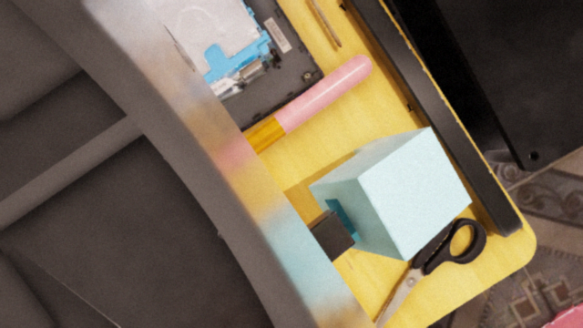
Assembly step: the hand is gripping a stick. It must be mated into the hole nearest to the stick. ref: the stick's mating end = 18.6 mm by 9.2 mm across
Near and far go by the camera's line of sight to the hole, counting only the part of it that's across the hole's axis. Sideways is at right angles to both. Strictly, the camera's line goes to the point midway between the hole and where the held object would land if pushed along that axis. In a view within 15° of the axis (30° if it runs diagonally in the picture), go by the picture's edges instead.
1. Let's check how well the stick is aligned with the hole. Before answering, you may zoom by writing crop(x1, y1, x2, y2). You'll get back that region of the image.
crop(300, 170, 400, 270)
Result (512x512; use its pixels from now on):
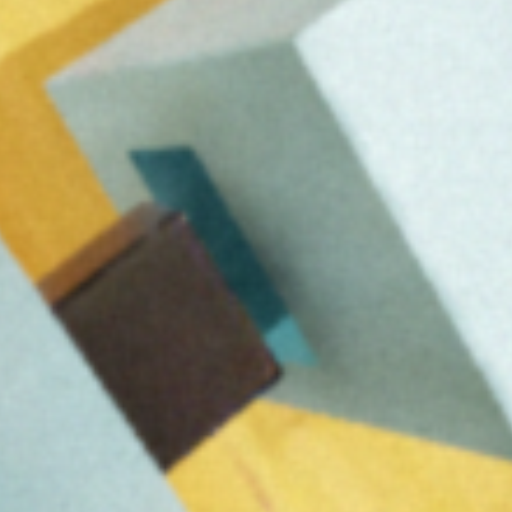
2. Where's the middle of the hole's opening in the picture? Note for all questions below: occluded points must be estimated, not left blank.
(219, 254)
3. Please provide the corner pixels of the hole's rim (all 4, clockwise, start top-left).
(125, 150), (192, 145), (321, 367), (243, 352)
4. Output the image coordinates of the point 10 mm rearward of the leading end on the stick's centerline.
(131, 349)
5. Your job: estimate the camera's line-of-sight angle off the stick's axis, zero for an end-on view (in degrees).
78
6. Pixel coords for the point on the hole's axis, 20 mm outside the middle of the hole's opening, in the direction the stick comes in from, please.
(57, 377)
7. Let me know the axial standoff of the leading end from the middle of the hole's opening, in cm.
0.4
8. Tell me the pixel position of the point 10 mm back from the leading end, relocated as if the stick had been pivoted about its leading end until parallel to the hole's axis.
(134, 346)
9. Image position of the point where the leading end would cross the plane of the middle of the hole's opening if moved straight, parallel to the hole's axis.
(247, 259)
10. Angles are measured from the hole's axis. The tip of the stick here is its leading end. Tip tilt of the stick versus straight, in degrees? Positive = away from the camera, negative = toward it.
-11°
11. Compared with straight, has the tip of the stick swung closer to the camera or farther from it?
closer
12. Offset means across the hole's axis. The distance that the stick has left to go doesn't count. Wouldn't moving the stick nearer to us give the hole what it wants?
No
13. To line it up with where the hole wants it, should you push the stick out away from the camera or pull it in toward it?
Push out
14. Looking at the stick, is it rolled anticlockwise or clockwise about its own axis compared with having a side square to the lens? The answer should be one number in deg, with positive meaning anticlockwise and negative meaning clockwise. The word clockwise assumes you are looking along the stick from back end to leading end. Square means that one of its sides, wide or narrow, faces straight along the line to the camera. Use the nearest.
-20
